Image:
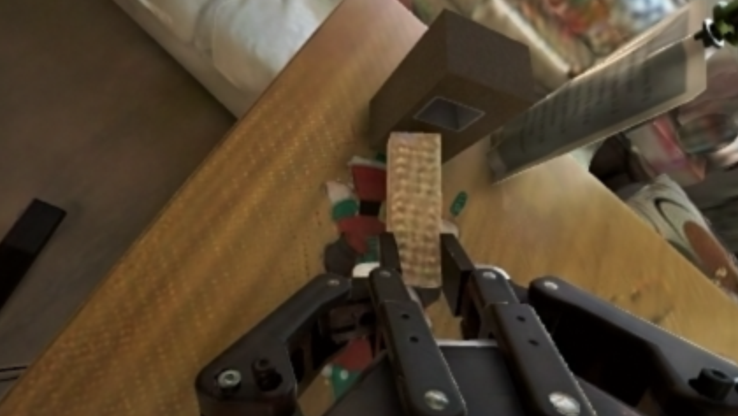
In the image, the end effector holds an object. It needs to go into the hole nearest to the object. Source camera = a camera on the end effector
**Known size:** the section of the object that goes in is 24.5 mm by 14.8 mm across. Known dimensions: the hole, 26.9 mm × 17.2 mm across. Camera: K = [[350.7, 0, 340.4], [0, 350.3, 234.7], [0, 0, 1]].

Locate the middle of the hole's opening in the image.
[448, 115]
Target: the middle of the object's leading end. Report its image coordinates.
[412, 139]
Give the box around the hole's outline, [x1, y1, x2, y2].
[415, 97, 483, 130]
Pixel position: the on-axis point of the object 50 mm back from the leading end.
[413, 235]
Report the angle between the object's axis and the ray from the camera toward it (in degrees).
64.9°
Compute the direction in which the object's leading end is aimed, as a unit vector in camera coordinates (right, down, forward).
[0.03, -0.98, 0.17]
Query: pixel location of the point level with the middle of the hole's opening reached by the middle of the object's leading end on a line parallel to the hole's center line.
[412, 126]
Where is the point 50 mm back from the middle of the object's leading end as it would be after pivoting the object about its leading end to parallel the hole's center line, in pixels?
[414, 232]
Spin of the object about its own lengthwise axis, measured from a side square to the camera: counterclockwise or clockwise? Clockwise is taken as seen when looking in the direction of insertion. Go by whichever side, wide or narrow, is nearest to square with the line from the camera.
clockwise
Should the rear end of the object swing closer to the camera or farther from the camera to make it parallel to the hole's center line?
closer
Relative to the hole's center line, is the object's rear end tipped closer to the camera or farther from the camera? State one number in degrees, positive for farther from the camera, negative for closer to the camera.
5.6
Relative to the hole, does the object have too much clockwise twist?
No.
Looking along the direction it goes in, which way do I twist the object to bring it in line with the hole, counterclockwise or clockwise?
Twist it 22.7° clockwise.
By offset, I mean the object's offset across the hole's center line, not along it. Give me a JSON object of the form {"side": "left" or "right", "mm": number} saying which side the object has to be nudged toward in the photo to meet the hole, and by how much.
{"side": "right", "mm": 18}
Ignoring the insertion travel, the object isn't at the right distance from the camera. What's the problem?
It's too far from the camera.
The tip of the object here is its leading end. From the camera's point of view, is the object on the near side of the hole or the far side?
The far side.
